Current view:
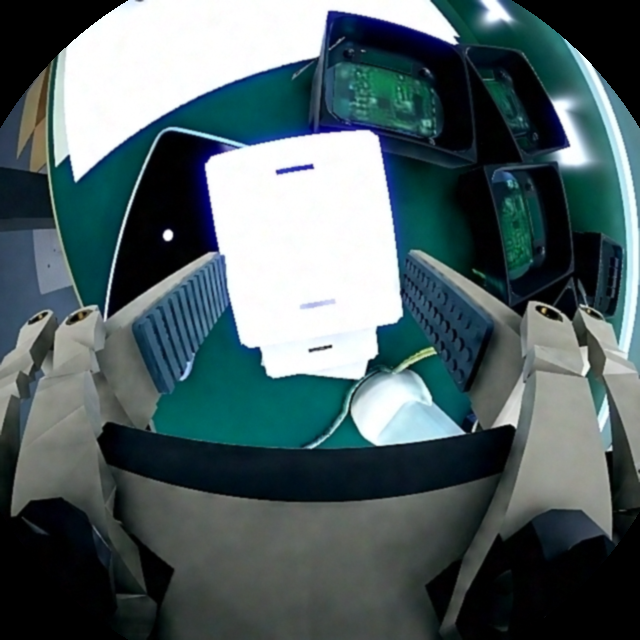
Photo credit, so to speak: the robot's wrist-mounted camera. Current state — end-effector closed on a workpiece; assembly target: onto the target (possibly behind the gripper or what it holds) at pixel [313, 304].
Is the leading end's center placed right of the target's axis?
no

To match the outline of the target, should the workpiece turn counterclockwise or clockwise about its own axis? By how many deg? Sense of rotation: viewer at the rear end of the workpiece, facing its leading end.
0°

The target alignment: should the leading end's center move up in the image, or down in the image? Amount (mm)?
down, 34.7 mm

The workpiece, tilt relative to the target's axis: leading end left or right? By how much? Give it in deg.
right, 3°

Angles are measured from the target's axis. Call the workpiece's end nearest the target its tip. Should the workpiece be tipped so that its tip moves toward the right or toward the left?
Its tip should move toward the left.

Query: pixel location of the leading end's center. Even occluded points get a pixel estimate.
(306, 236)

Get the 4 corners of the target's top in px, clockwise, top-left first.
(236, 244), (364, 222), (378, 357), (268, 379)

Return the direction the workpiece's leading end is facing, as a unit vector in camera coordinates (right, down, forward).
[-0.06, -0.30, 0.95]

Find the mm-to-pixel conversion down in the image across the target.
1.8

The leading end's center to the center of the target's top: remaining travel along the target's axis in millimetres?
Can't tell exactly when looking along the axis: probably 29 to 44 mm. A side view would help.

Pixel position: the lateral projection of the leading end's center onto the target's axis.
(321, 326)

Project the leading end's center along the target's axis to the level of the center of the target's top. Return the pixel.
(301, 238)
